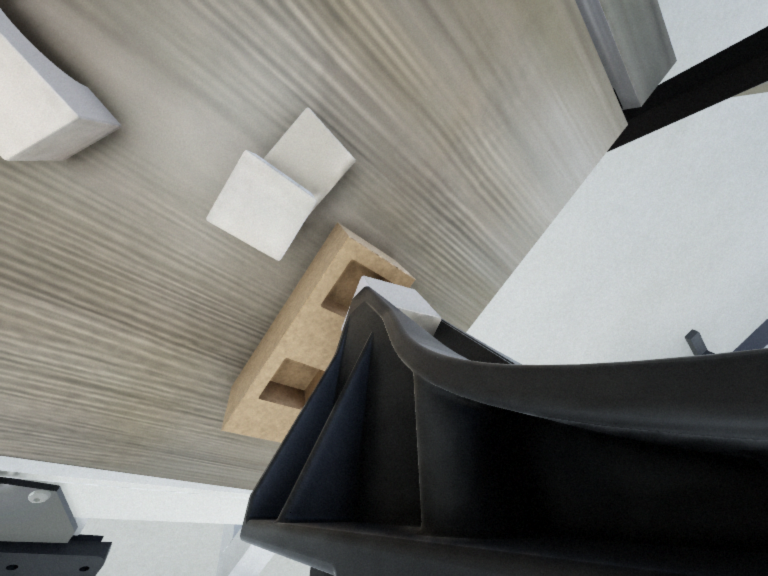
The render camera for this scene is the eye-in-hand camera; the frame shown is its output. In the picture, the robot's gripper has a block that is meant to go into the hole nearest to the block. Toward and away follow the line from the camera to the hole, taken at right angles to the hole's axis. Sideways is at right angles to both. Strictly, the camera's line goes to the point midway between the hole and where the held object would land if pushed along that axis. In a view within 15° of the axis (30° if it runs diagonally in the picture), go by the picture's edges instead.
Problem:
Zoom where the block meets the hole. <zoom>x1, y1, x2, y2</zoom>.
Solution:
<zoom>280, 220, 450, 390</zoom>
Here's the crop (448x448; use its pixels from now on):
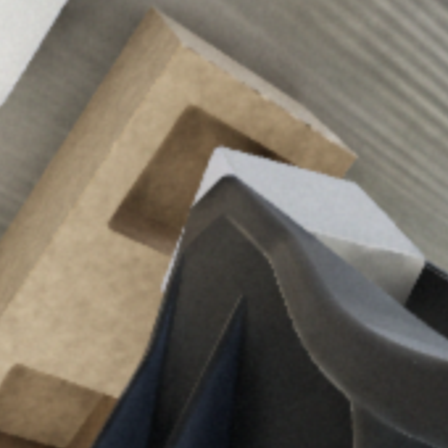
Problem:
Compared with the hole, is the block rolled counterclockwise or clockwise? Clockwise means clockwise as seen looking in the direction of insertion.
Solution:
Counterclockwise
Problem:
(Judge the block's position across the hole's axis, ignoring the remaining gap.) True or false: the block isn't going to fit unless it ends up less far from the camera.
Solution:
True
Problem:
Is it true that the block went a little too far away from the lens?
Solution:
Yes
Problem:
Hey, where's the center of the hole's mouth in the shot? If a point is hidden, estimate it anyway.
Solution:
[208, 198]
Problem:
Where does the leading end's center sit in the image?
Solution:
[260, 235]
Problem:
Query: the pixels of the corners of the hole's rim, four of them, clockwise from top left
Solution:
[189, 100], [306, 171], [225, 284], [104, 226]
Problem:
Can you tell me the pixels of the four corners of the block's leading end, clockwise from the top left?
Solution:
[215, 142], [359, 183], [299, 316], [159, 289]
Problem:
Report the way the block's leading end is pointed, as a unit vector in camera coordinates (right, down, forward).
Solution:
[-0.28, -0.39, 0.87]
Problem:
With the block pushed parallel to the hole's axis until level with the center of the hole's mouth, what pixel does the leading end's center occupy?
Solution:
[235, 195]
